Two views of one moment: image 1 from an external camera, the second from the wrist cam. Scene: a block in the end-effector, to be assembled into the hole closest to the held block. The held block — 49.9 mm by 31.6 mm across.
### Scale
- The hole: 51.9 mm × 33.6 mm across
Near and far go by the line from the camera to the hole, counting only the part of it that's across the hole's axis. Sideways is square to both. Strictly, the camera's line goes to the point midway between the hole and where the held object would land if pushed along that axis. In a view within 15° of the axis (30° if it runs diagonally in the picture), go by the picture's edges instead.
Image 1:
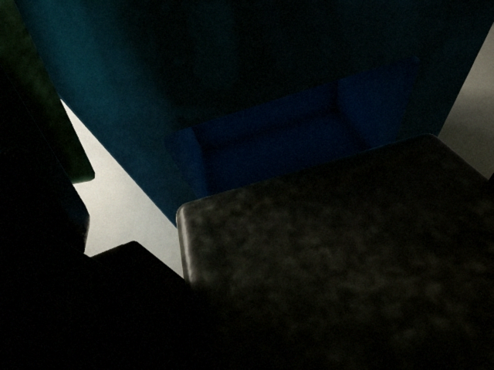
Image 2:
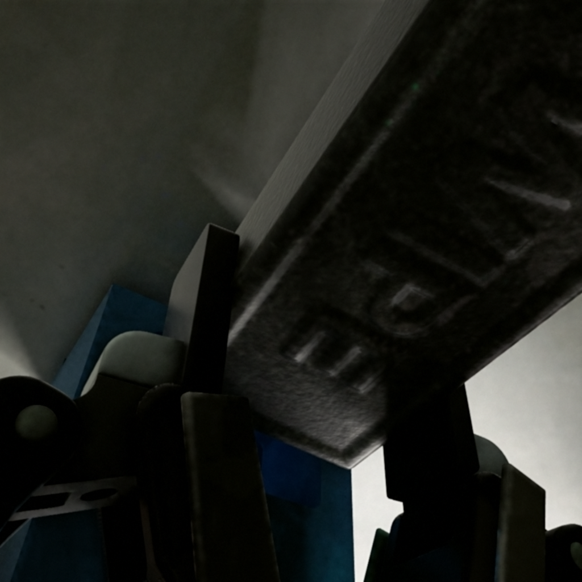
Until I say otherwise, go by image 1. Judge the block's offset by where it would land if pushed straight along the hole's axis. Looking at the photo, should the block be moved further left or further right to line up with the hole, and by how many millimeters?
Further right, 3.5 mm
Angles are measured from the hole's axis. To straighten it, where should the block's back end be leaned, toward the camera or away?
It should be leaned toward the camera.
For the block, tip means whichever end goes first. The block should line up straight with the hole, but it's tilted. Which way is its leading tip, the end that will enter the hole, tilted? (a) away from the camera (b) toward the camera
b
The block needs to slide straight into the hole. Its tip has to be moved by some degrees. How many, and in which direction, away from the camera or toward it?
2 degrees, away from the camera.
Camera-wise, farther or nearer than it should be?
Farther
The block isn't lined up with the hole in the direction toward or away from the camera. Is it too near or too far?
Too far
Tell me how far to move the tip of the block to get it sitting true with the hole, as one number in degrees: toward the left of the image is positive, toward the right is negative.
-3°
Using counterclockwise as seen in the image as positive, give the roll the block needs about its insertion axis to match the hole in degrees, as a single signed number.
6
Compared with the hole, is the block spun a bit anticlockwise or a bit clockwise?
clockwise
